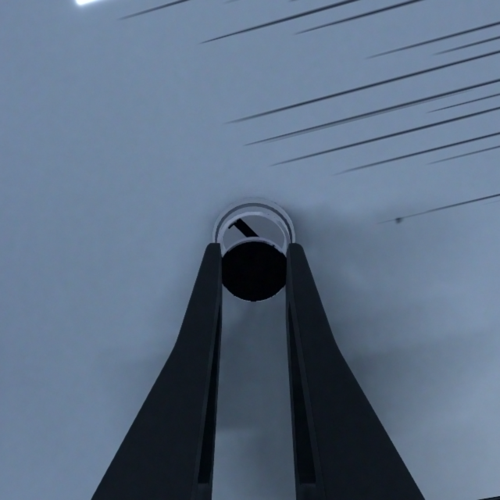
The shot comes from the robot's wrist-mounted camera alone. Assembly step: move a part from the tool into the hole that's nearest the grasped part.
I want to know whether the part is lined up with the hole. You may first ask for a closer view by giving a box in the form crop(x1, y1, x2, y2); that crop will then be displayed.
crop(170, 130, 340, 300)
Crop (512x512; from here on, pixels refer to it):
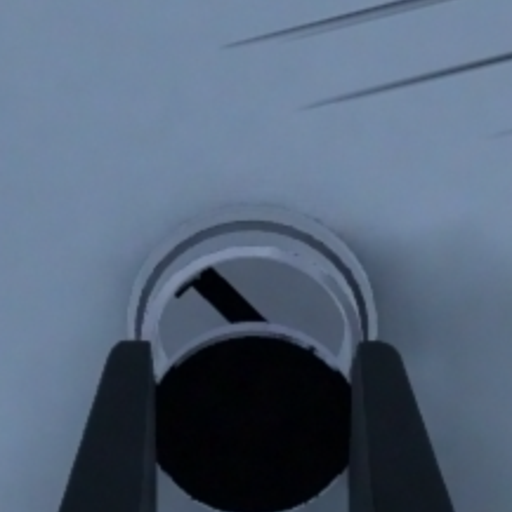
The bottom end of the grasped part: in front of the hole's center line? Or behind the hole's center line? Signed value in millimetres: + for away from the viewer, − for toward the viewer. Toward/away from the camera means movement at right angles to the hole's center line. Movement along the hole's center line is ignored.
-5.8
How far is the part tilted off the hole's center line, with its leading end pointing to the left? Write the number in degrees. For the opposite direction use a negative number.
+1
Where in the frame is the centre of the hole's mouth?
(251, 350)
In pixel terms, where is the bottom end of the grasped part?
(253, 413)
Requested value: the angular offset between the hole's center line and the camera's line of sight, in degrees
24
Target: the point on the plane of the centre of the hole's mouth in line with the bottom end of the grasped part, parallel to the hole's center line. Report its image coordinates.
(253, 303)
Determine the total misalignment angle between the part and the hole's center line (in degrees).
1
